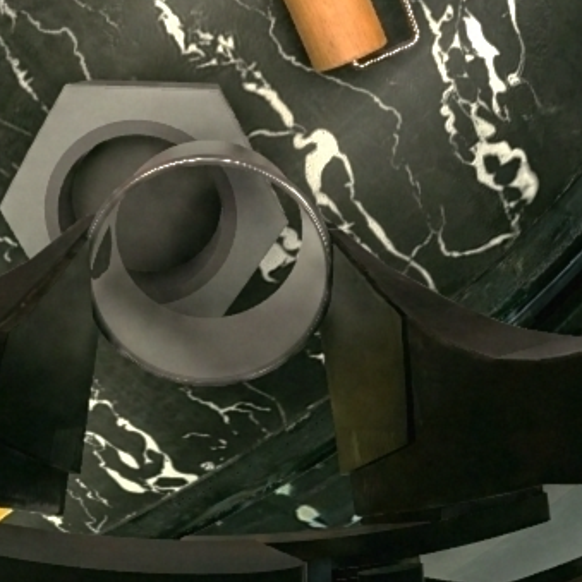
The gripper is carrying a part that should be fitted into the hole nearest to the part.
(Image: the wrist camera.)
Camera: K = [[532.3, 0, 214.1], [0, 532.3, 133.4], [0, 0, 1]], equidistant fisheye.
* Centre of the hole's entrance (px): (138, 217)
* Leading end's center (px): (208, 234)
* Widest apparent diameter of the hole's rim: 167 px
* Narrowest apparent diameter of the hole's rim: 156 px
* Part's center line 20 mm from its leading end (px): (208, 259)
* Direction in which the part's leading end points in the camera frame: [-0.01, -0.14, 0.99]
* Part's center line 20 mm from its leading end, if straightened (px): (208, 259)
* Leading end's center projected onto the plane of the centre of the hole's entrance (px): (209, 208)

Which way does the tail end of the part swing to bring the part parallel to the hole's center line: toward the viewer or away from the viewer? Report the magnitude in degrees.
0°

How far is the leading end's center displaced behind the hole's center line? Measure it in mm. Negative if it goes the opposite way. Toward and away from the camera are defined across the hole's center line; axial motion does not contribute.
-9.9

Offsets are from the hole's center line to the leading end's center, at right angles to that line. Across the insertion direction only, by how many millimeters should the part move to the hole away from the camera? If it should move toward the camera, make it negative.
+9.9 mm

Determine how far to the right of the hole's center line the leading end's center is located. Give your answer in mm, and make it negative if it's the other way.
23.4

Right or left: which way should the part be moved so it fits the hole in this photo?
left
